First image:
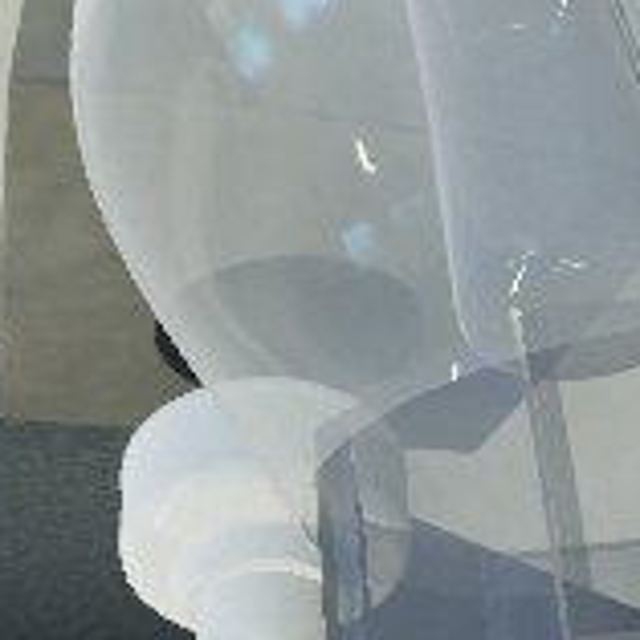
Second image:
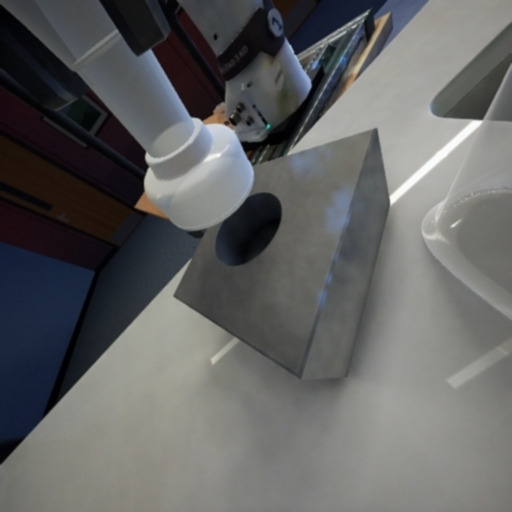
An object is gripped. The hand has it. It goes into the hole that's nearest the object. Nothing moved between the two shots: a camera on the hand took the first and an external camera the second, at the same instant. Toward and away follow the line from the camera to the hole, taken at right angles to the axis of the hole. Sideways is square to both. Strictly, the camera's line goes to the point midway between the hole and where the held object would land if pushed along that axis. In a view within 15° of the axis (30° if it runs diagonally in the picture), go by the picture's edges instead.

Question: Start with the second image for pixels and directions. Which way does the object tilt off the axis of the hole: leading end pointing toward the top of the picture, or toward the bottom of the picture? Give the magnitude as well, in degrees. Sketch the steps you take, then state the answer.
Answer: Leading end at (209, 190)
50 mm back along its center line: (84, 23)
If it were straight, that would be at (61, 62)
The difference has a component of 41.4 px toward the top of the picture
At about 4.31 px/mm, that's 41.4 / 4.31 = 9.6 mm
Its back end leans asin(9.6 / 50) = 11° that way, so its leading end points toward the bottom of the picture
Final answer: down, 11°
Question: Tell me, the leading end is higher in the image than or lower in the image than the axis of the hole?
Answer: higher
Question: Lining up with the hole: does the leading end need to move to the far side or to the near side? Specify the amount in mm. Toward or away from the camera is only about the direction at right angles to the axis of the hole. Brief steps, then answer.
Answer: The second image: leading end at (209, 190), hole at (244, 227)
The first image: leading end at (264, 479), hole at (291, 336)
Let g be the gap along the axis, d the offset away from the second image's camera, and s the offset downward in the second image
s ≈ -2.3 mm
In the second image it looks 21.9 mm out along the axis: 0.82 g + 0.57 d + 0.01 s = 21.9
In the first image it looks -5.2 mm across the axis (right is positive): -0.67 d + 0.75 s = -5.2
Solving: g = 23.1 mm, d = 5.2 mm
Final answer: near side, 5.2 mm
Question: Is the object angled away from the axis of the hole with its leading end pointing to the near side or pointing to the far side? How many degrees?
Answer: far side, 13°
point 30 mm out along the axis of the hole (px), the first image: (301, 514)
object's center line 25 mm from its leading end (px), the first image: (268, 621)
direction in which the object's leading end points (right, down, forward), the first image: [-0.03, -0.73, 0.68]
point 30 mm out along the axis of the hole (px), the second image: (196, 187)
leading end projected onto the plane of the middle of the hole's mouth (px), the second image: (243, 220)
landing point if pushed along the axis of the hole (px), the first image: (259, 345)
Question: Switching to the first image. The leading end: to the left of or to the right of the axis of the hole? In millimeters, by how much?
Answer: left, 5.1 mm
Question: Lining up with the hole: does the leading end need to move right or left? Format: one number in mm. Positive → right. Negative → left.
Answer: 5.1
